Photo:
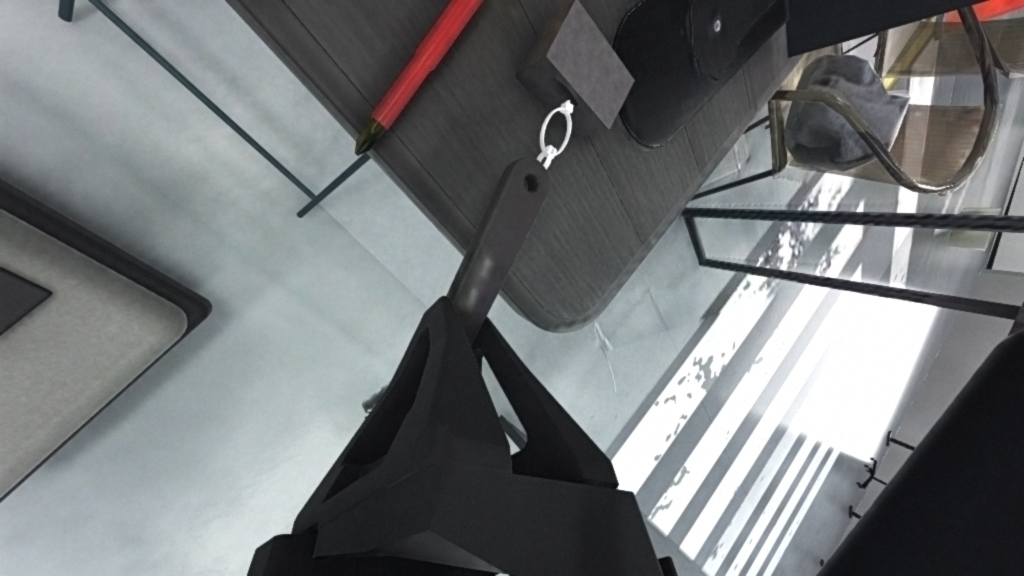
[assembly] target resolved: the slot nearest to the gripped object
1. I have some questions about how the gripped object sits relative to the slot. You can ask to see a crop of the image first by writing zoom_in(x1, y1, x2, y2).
zoom_in(470, 40, 630, 200)
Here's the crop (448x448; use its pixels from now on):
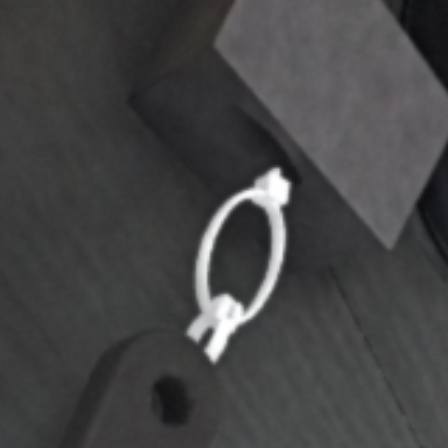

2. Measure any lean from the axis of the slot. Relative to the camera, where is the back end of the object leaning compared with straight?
Toward the camera

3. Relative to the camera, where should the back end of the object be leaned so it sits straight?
Away from the camera

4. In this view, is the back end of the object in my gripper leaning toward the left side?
No

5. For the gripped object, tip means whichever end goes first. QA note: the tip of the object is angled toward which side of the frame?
Left
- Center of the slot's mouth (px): [262, 147]
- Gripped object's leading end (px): [279, 174]
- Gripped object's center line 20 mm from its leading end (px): [232, 275]
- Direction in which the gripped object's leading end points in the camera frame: [0.41, -0.90, 0.11]
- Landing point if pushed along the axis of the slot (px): [286, 160]
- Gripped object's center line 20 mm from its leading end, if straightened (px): [225, 278]
